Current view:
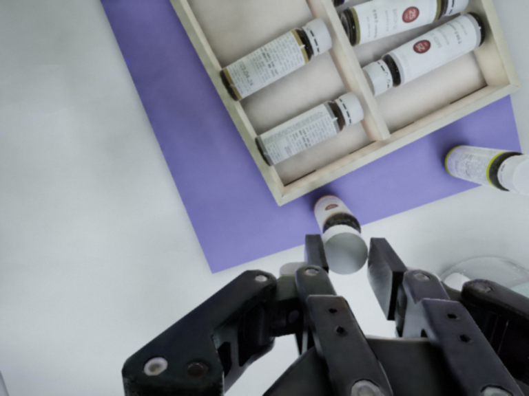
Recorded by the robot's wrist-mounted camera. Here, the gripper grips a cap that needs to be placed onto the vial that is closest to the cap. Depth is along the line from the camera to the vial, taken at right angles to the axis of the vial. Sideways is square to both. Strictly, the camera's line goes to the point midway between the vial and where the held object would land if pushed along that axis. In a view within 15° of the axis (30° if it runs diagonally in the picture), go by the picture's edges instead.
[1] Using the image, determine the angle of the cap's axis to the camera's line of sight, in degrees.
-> 21.0
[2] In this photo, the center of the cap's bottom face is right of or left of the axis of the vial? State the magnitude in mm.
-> 4 mm left
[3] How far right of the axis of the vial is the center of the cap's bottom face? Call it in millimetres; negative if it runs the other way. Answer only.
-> -4
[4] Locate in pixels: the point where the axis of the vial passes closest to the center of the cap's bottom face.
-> (357, 258)
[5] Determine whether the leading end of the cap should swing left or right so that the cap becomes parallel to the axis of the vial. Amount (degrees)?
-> 1.0° left
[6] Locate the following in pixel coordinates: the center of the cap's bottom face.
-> (340, 244)
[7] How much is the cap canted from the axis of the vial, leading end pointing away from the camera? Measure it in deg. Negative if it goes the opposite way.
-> 1.0
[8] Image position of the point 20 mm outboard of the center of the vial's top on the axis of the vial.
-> (351, 247)
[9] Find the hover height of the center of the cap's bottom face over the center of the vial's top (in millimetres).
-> 35
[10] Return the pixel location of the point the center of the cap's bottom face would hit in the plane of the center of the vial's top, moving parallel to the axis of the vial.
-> (330, 224)
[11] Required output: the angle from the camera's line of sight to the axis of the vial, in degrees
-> 21.2
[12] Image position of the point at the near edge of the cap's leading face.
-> (331, 226)
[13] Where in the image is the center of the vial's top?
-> (344, 236)
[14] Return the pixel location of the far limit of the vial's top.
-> (351, 248)
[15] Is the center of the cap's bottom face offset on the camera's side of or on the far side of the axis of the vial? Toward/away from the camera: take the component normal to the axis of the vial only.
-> camera's side
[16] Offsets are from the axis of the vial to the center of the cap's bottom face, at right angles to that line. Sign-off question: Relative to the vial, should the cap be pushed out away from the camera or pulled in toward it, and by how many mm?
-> Out away from the camera, 11 mm
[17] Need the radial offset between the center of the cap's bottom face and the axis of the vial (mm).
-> 11
